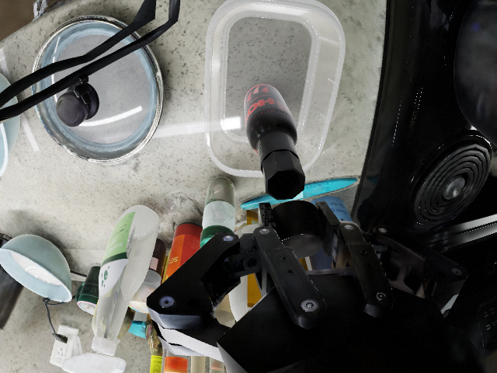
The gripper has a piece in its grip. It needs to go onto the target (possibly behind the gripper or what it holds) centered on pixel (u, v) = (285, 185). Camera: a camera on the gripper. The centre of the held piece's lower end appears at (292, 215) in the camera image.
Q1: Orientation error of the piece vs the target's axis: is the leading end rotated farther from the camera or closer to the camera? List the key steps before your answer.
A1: If it were straight, the piece would be seen about 48° from end-on
It's seen about 55° from end-on
Its tail end leans 55 - 48 = 7° farther from the camera, so its leading end points closer to the camera
=> closer

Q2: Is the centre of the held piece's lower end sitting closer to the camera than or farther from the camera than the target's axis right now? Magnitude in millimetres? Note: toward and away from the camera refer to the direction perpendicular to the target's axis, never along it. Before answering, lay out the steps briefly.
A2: Leading end at (292, 215), target at (285, 185)
Gap along the axis ≈ 14.7 mm
Pushed straight on, it lands at (288, 201)
Its miss has a component of 16.5 px farther from the camera
Scale that way ≈ 1.06 px/mm
Offset = 16.5 / 1.06 = 15.6 mm
=> farther, 15.6 mm

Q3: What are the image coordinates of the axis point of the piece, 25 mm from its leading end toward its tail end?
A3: (297, 248)

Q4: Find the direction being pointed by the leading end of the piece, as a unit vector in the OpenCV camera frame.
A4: [-0.03, -0.73, 0.68]
